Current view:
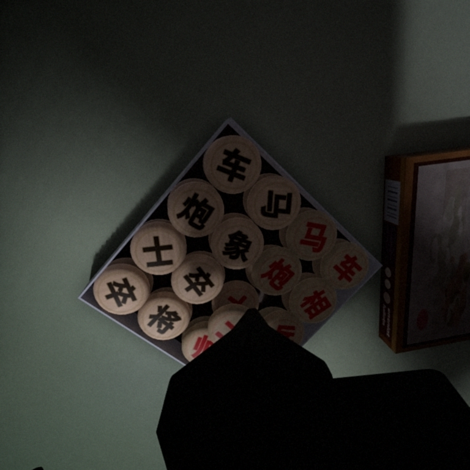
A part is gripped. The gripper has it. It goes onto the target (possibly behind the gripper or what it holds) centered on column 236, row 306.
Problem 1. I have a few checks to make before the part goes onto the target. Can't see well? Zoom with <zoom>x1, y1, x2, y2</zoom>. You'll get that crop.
<zoom>180, 250, 290, 360</zoom>
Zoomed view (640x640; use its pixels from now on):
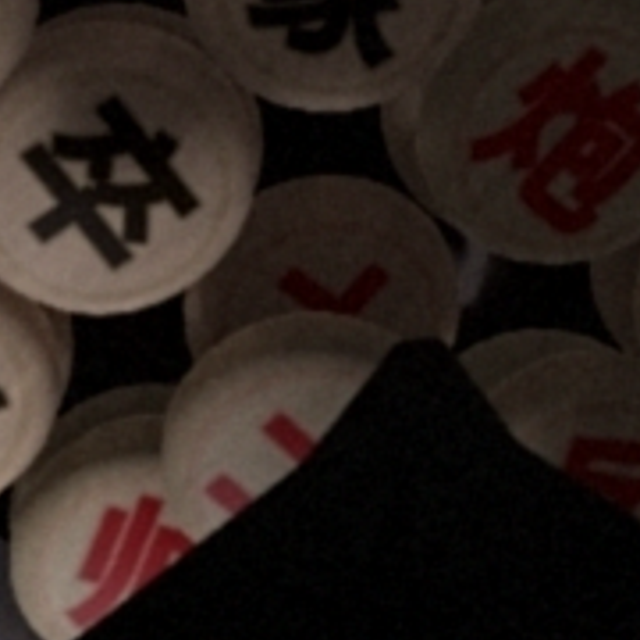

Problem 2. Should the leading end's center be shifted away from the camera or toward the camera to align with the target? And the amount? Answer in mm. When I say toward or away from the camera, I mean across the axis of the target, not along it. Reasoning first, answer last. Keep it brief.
Leading end at (310,427), target at (329,328)
Gap along the axis ≈ 8.2 mm
Pushed straight on, it lands at (298,380)
Its miss has a component of 41.9 px away from the camera
Scale that way ≈ 9.3 px/mm
Offset = 41.9 / 9.3 = 4.5 mm
Final answer: 4.5 mm toward

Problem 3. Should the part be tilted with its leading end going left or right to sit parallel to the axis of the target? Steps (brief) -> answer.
Leading end at (310,427)
10 mm back along its center line: (315,493)
If it were straight, that would be at (325,491)
The difference has a component of 10.9 px left
At about 11.65 px/mm, that's 10.9 / 11.65 = 0.9 mm
Its back end leans asin(0.9 / 10) = 5° that way, so its leading end points right
Final answer: left
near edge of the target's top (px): (298,212)
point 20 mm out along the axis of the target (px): (363,446)
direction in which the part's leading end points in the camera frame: [-0.05, -0.30, 0.95]
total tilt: 5°
